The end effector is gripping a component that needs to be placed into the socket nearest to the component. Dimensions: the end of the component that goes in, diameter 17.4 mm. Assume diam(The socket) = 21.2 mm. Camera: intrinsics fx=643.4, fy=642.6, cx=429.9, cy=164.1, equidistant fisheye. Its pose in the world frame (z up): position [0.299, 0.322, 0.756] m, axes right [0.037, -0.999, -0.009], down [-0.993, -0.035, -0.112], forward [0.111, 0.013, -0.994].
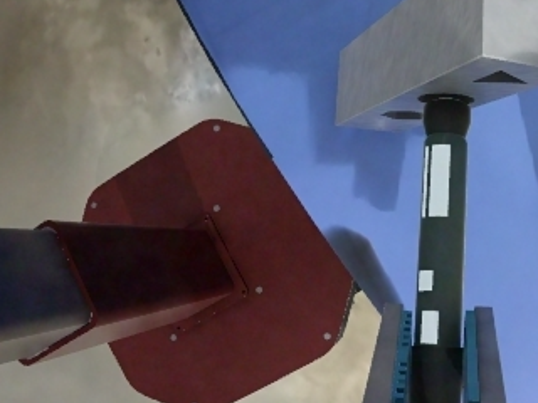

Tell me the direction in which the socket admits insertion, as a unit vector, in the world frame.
[1.00, 0.00, 0.00]
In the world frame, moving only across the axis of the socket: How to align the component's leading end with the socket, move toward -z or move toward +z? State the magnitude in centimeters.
Unclear from this view: somewhere between 0.30 cm -z and 1.00 cm +z. I'd look again from closer, or from another side.
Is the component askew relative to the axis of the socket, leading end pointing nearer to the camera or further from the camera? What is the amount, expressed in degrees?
Further, 10°
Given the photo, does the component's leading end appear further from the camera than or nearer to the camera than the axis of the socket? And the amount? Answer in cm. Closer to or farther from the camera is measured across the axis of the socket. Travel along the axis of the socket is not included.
Can't tell exactly from this view: somewhere between 0.30 cm nearer and 1.00 cm further. A closer look or another angle would help.
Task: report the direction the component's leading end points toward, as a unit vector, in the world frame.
[0.99, -0.01, -0.17]
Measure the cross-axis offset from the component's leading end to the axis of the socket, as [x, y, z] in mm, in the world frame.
[0.0, 0.6, 0.2]
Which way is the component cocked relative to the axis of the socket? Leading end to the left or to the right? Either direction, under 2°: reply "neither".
neither
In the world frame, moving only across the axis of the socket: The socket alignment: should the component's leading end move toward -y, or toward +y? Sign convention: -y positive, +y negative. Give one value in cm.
-0.06
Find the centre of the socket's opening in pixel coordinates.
[445, 99]
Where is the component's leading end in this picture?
[447, 103]
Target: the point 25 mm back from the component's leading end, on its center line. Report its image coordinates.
[444, 169]
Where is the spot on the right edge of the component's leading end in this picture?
[469, 104]
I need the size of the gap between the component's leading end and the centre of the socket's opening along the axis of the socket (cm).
0.15 cm
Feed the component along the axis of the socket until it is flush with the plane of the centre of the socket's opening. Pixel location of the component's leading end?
[447, 99]
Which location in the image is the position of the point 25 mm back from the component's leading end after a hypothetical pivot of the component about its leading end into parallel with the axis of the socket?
[445, 171]
